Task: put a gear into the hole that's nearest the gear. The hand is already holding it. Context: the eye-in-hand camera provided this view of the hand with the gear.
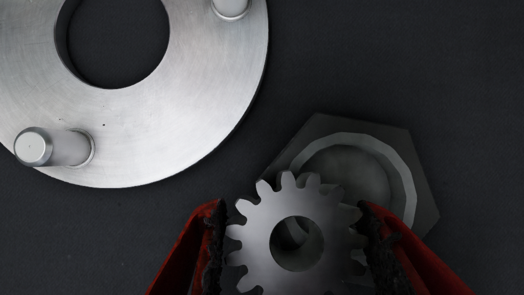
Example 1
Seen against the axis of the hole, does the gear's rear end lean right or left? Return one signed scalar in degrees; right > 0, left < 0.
1.8
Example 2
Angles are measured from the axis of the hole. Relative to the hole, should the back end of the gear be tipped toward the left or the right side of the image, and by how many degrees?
Toward the left side, 1.8 degrees
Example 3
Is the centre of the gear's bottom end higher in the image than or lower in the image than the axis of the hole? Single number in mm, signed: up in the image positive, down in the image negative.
-10.5
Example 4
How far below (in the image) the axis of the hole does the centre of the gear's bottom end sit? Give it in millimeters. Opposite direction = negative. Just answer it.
10.5
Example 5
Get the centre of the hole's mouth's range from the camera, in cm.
12.5 cm
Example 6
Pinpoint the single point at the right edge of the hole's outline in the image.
[406, 199]
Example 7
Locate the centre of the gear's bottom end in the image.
[288, 229]
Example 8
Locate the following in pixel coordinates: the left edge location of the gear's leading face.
[230, 229]
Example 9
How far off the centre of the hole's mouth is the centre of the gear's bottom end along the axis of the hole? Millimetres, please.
4.1 mm
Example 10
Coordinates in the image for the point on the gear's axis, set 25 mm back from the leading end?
[296, 243]
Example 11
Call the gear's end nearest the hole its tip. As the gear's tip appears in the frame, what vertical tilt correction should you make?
Tip tilted up
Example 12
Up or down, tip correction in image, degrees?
Up 4.2°
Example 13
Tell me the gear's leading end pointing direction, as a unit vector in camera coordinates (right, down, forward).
[-0.01, 0.10, 0.99]
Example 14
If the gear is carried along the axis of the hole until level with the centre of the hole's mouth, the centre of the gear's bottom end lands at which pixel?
[287, 227]
